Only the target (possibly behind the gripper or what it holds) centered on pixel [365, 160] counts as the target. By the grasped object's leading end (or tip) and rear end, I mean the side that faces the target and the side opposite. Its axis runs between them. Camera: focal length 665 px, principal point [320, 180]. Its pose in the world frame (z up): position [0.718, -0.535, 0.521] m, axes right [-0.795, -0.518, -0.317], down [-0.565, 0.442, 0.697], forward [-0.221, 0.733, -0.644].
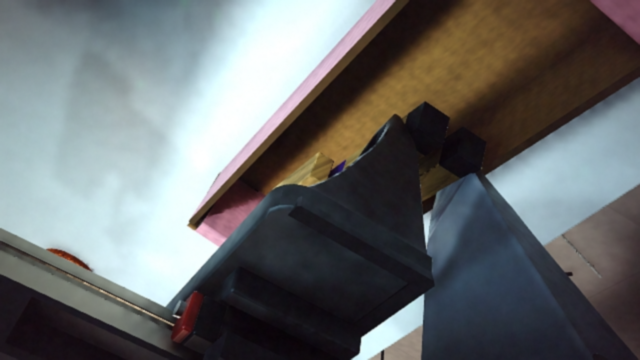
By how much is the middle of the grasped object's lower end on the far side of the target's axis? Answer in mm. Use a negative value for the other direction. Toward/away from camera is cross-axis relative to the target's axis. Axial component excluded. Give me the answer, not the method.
2

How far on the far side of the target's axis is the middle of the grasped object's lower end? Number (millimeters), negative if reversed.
2

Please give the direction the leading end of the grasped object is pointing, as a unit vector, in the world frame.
[0.10, -0.11, -0.99]

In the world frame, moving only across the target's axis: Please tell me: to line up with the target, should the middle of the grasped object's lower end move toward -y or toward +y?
-y

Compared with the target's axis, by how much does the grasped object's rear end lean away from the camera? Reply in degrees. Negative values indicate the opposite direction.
8.3

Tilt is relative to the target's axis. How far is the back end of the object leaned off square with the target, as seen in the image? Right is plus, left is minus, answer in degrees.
3.3°

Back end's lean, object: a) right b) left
a

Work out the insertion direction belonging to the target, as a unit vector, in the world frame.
[0.00, 0.00, -1.00]

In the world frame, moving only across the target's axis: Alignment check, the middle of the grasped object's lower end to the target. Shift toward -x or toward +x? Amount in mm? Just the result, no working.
+x, 1 mm

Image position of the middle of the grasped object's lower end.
[354, 188]

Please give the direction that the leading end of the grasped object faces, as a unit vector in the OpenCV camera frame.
[0.29, -0.80, 0.53]

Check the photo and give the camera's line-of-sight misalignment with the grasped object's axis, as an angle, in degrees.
57.8°

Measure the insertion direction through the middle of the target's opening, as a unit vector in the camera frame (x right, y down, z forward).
[0.32, -0.70, 0.64]

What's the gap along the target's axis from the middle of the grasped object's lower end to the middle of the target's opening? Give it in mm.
10 mm

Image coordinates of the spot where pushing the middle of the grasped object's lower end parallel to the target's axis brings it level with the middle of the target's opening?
[363, 165]

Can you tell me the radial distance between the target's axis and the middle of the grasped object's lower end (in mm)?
2 mm
